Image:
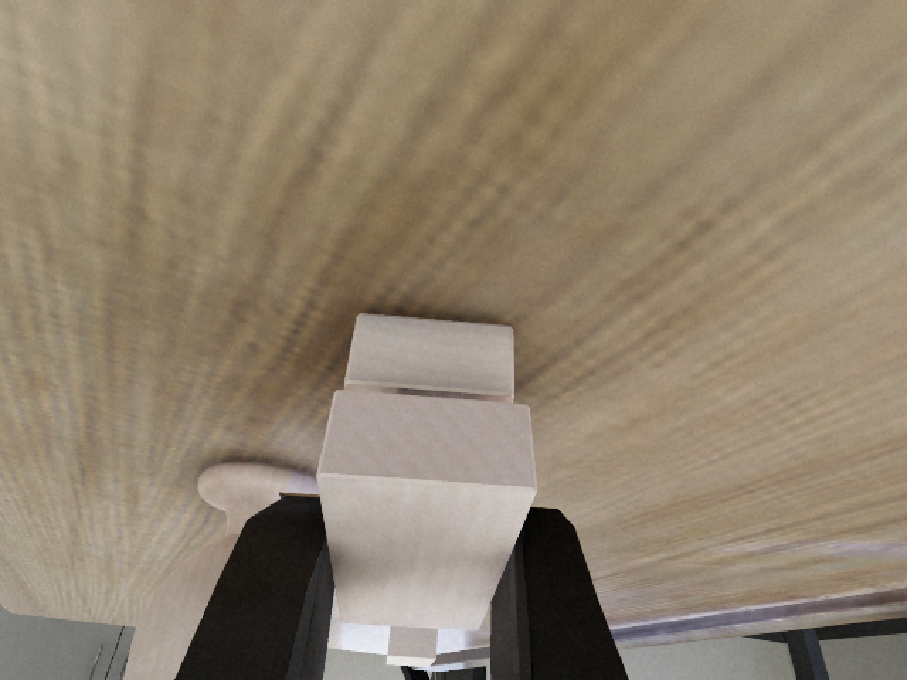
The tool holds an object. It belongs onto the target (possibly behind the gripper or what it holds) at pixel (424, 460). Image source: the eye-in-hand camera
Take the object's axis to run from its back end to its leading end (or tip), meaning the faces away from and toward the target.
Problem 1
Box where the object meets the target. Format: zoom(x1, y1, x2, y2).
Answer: zoom(190, 130, 690, 630)
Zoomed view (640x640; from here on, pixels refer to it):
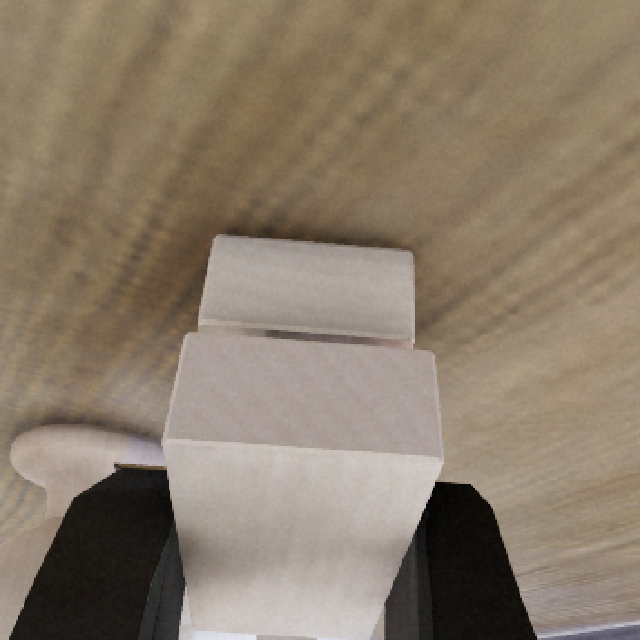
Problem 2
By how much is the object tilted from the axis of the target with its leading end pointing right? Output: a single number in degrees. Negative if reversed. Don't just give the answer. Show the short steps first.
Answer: Leading end at [297, 464]
10 mm back along its center line: [293, 531]
If it were straight, that would be at [291, 535]
The difference has a component of 1.1 px right
At about 7.29 px/mm, that's 1.1 / 7.29 = 0.2 mm
Its back end leans asin(0.2 / 10) = 1° that way, so its leading end points left
=> -1
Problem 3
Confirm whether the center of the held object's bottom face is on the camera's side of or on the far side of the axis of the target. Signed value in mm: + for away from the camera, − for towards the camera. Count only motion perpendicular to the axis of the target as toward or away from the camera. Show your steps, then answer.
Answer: Leading end at [297, 464], target at [300, 422]
Gap along the axis ≈ 10.5 mm
Pushed straight on, it lands at [303, 398]
Its miss has a component of 24.5 px towards the camera
Scale that way ≈ 2.5 px/mm
Offset = 24.5 / 2.5 = 9.8 mm
=> -9.8
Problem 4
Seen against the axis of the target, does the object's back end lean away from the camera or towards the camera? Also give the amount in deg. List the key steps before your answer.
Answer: Leading end at [297, 464]
10 mm back along its center line: [293, 531]
If it were straight, that would be at [291, 535]
The difference has a component of 3.0 px towards the camera
At about 1.88 px/mm, that's 3.0 / 1.88 = 1.6 mm
Its back end leans asin(1.6 / 10) = 9° that way, so its leading end points away from the camera
=> 9° towards
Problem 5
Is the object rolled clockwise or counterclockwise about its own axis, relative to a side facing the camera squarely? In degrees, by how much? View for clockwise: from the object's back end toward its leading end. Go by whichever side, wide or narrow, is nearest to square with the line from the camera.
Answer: 1° clockwise
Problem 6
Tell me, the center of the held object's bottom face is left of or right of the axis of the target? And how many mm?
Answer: 0.2 mm right
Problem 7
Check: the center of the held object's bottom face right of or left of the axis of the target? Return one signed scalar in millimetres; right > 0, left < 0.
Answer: 0.2
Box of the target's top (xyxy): [193, 323, 419, 486]
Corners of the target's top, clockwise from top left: [193, 323], [419, 341], [368, 486], [222, 475]
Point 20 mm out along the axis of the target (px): [289, 548]
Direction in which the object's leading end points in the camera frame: [0.02, -0.72, 0.69]
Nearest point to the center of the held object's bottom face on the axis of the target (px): [294, 485]
